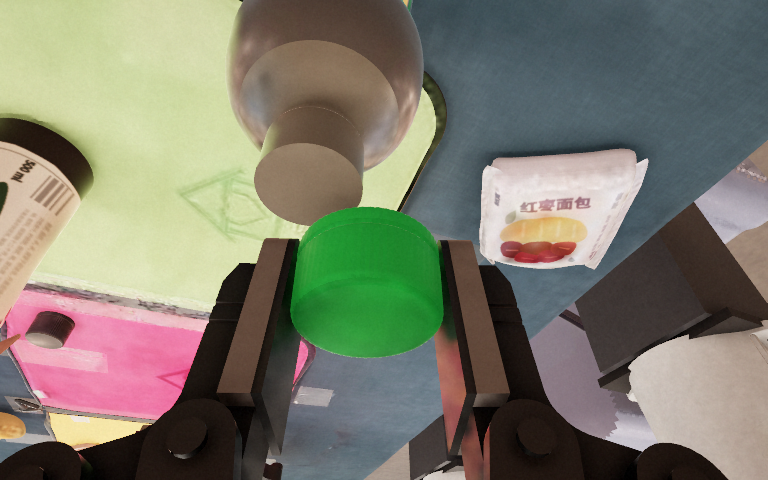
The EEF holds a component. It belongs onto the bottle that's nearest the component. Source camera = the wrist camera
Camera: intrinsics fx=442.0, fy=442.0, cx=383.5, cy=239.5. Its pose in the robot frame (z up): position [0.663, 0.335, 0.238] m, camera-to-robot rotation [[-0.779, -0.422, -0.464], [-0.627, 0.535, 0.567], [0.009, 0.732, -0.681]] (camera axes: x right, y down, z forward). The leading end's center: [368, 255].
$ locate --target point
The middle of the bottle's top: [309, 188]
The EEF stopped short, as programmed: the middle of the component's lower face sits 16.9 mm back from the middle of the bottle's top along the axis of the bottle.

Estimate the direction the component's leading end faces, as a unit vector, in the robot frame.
[0.00, -0.01, -1.00]
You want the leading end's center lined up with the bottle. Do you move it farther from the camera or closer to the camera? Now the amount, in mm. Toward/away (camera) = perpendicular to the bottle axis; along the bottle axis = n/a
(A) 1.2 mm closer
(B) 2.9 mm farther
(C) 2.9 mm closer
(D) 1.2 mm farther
C
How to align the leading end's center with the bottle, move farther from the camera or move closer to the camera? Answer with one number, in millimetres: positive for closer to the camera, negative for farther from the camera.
2.9
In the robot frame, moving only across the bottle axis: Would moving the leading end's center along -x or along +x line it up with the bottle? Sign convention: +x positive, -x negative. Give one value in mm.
14.3
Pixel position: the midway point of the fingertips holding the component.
[368, 289]
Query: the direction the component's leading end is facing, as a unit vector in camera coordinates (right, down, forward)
[0.00, -0.73, 0.68]
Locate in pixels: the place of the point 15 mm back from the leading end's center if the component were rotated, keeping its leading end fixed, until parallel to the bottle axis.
[367, 313]
